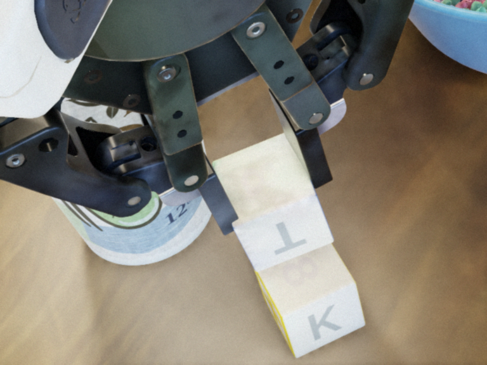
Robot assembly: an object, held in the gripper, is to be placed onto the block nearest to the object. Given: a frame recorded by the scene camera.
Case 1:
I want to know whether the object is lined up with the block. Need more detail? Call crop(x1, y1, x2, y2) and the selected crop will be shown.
crop(150, 75, 440, 365)
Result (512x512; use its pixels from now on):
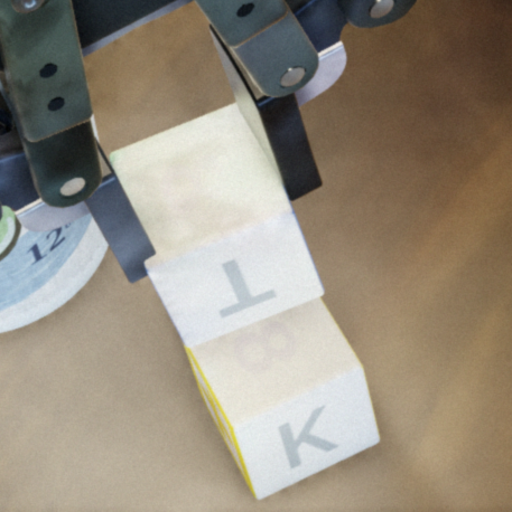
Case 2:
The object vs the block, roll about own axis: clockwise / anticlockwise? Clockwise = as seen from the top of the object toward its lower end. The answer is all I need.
Clockwise
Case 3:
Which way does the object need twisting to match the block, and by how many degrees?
Counterclockwise, 8°
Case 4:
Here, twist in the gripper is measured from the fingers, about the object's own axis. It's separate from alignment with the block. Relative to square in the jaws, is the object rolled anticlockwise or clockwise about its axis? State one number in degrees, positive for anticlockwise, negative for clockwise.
-8
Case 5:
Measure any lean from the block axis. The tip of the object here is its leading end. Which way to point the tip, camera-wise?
Toward the camera.
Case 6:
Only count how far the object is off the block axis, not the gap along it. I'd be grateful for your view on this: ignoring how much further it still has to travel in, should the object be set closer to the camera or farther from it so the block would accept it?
closer
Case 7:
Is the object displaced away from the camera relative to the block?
Yes
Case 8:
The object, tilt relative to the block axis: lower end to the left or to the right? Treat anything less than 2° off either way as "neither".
Right
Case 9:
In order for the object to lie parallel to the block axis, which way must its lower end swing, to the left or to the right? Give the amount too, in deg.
4° left
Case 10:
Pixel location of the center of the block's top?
(268, 346)
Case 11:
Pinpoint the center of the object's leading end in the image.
(235, 265)
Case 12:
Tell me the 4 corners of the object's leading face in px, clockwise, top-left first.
(147, 235), (282, 181), (328, 296), (187, 351)
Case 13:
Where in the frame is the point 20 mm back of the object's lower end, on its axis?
(211, 213)
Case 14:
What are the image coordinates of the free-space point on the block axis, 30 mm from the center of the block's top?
(241, 257)
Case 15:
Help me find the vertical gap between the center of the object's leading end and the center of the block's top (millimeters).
15.0
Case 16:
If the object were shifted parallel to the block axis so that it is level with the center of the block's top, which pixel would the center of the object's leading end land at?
(249, 308)
